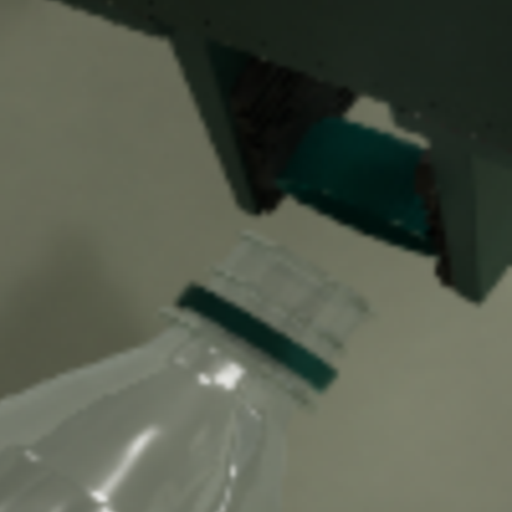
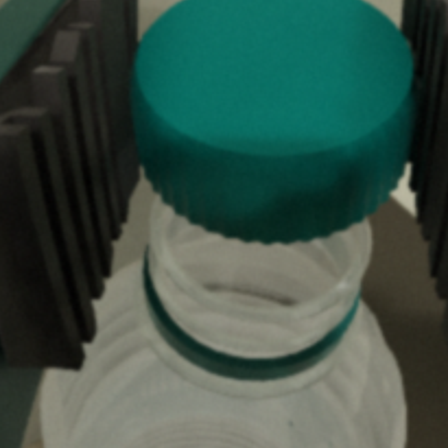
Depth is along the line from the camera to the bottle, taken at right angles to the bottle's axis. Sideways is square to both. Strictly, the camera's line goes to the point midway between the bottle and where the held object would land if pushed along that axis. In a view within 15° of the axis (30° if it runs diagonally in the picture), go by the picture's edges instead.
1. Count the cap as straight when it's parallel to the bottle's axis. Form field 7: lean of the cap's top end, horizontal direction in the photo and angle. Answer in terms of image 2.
Left, 7°
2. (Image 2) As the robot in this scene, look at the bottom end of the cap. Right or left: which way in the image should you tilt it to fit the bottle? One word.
left
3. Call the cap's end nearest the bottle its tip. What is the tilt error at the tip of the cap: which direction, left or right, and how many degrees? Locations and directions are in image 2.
Right, 7°
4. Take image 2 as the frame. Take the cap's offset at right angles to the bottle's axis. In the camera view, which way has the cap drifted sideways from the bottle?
To the left
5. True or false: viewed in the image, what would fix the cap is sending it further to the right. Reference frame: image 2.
True
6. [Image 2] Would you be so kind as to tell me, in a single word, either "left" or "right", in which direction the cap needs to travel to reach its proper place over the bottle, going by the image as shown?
right
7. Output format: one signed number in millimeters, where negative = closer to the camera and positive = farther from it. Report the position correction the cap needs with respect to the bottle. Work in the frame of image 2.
-4.5
